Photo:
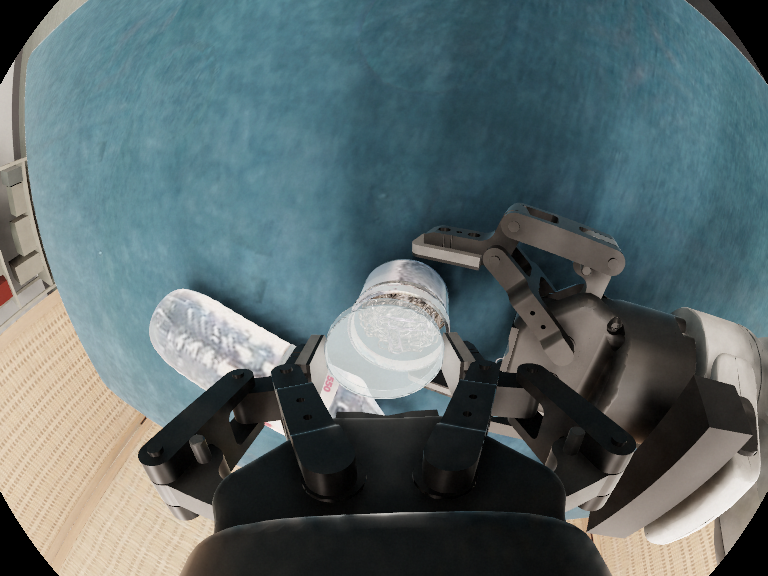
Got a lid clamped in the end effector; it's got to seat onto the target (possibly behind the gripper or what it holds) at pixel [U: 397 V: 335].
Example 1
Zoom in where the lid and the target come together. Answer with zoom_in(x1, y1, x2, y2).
zoom_in(290, 240, 500, 450)
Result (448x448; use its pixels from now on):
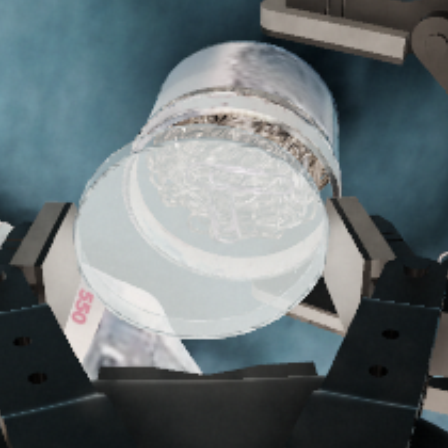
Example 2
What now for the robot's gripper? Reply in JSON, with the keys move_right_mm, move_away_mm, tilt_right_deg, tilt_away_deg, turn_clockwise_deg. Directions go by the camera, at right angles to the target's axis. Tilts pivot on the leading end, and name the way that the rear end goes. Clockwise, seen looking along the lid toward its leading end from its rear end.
{"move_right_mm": 5.3, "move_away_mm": -1.7, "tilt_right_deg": -10, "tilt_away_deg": 6, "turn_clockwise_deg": 0}
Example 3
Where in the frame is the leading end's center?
[201, 233]
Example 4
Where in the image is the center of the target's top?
[229, 203]
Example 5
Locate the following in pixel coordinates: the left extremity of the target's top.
[121, 178]
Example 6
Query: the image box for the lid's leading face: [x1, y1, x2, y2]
[77, 123, 323, 320]
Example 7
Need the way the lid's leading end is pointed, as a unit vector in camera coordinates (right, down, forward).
[-0.02, -0.44, 0.90]
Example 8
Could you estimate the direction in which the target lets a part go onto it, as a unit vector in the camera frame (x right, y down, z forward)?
[0.17, -0.49, 0.85]
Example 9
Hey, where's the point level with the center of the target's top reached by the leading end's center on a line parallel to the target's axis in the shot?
[208, 204]
